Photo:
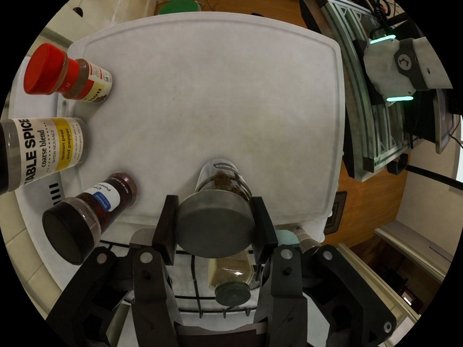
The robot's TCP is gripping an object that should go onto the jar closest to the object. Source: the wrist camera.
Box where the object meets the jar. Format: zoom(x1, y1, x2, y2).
zoom(150, 140, 290, 280)
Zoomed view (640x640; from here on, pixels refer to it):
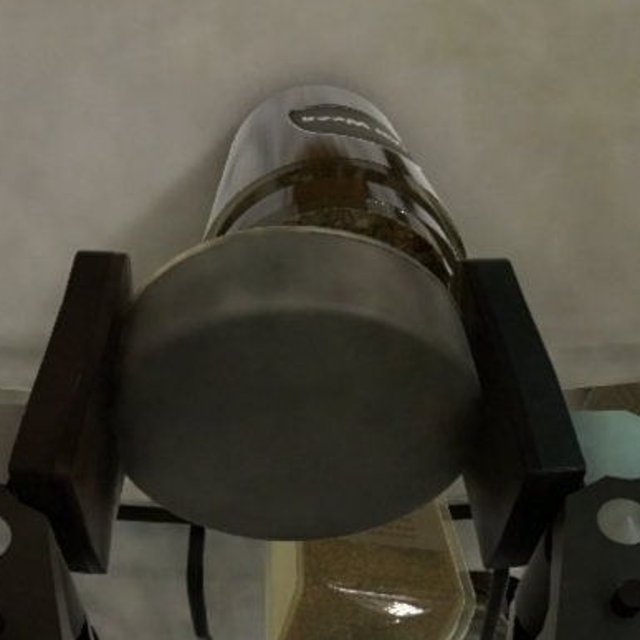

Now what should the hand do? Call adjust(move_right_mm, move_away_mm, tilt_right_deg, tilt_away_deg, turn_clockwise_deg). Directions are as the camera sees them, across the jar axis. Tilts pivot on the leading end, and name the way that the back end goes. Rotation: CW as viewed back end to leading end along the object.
adjust(6.6, 0.3, 1, -16, 0)
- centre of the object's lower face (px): (293, 366)
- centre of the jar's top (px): (338, 328)
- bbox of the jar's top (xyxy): [201, 198, 473, 439]
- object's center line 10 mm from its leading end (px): (295, 425)
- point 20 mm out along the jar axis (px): (350, 405)
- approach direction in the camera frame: [-0.11, -0.24, 0.96]
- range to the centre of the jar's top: 10.6 cm
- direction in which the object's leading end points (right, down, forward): [-0.10, -0.49, 0.86]
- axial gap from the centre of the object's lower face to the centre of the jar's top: 10.1 mm
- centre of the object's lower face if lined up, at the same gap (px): (344, 364)
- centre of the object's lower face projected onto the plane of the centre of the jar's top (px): (292, 330)
